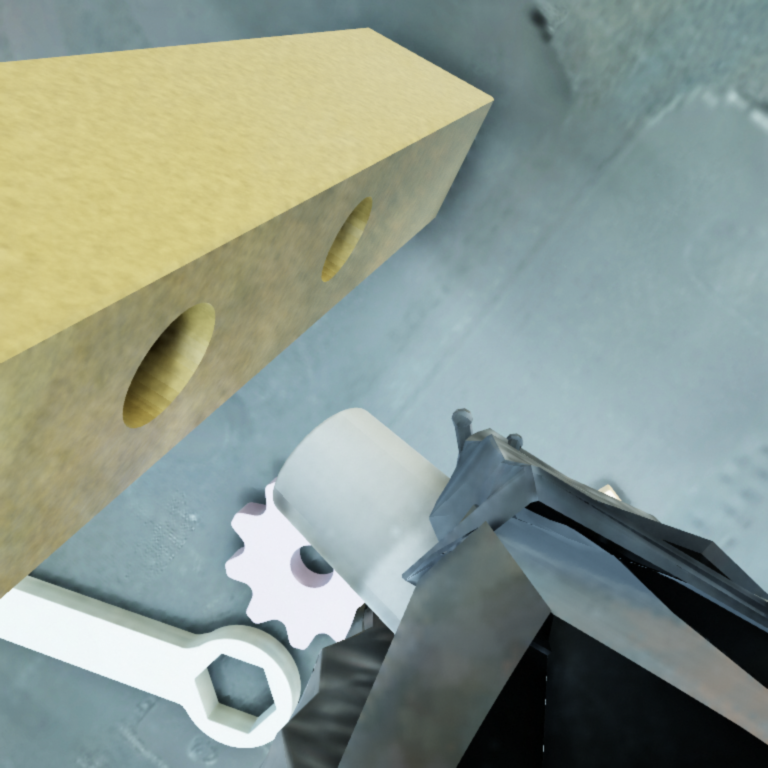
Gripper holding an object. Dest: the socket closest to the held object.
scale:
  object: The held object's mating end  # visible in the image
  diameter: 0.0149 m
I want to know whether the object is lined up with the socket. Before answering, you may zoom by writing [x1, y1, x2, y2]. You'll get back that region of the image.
[60, 260, 510, 710]
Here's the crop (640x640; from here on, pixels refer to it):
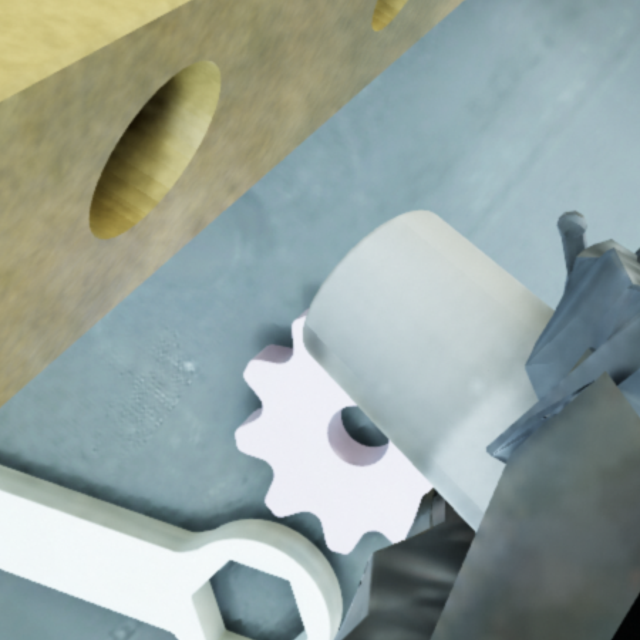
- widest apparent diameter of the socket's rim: 210 px
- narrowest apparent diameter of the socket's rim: 71 px

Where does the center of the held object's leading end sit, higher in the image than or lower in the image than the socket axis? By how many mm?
0.1 mm higher

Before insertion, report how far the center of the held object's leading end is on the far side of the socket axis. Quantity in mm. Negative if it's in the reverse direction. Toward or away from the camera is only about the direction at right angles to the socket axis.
-0.5
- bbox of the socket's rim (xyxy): [89, 61, 220, 238]

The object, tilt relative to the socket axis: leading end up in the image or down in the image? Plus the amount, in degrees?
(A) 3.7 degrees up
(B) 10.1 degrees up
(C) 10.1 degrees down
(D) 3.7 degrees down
B
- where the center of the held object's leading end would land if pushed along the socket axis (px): (157, 149)

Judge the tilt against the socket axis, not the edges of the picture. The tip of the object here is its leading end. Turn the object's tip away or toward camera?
toward
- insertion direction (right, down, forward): [-0.85, -0.52, 0.08]
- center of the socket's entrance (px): (158, 150)
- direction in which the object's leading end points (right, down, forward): [-0.71, -0.58, 0.40]
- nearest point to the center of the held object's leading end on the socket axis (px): (372, 282)
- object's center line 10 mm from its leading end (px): (467, 370)
